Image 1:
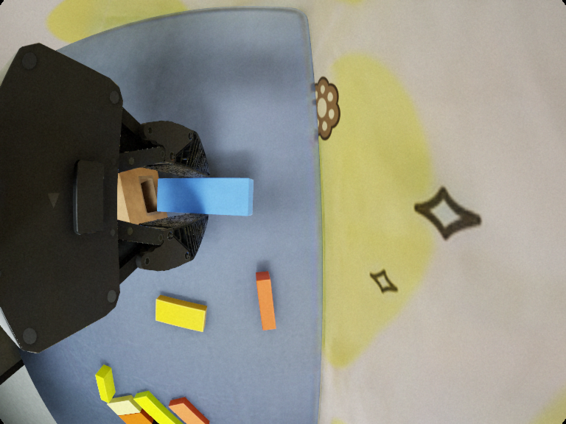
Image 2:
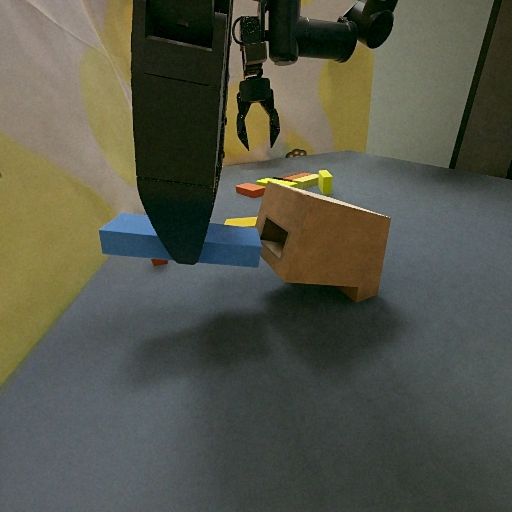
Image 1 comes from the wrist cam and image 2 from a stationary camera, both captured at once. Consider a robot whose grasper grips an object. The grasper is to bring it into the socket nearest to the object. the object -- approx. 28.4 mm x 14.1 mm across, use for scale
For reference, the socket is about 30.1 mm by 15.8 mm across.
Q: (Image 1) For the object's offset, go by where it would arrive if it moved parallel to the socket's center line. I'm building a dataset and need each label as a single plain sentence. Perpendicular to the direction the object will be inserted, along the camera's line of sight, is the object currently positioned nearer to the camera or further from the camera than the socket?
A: It is positioned further from the camera.
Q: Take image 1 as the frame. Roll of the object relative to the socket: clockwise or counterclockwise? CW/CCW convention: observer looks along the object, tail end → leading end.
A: clockwise
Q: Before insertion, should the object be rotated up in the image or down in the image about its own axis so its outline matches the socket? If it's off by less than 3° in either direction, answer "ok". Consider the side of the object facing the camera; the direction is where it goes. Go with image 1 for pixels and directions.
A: down
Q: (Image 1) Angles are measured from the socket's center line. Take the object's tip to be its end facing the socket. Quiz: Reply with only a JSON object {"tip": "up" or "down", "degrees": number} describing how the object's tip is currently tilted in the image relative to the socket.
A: {"tip": "up", "degrees": 17}
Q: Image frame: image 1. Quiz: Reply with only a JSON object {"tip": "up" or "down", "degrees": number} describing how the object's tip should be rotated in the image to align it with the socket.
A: {"tip": "down", "degrees": 17}
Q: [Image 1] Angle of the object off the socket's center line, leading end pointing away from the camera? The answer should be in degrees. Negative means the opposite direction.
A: -5
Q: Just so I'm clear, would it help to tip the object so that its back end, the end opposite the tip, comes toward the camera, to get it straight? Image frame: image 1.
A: Yes
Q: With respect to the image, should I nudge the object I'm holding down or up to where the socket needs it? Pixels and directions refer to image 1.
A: up
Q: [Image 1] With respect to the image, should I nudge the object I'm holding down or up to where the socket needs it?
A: up
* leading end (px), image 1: (161, 195)
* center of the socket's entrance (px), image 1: (149, 195)
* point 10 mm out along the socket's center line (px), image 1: (157, 192)
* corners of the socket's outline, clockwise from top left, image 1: (139, 178), (152, 178), (159, 210), (147, 213)
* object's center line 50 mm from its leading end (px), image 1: (211, 196)
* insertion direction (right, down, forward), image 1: [-0.93, 0.21, 0.29]
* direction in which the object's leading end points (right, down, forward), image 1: [-0.99, -0.04, 0.13]
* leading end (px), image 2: (258, 246)
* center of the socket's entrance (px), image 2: (272, 236)
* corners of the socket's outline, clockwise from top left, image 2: (266, 217), (288, 232), (279, 258), (259, 239)
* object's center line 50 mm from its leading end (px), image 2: (173, 238)
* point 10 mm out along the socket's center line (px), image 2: (257, 234)
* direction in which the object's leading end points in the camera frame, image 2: [0.98, 0.09, 0.15]
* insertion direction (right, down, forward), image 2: [0.89, 0.10, 0.44]
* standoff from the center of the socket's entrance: 6.3 mm
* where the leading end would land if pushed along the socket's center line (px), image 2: (266, 248)
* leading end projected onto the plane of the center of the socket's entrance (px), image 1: (157, 196)
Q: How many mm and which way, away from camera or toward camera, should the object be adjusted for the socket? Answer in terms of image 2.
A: 4.9 mm toward the camera.
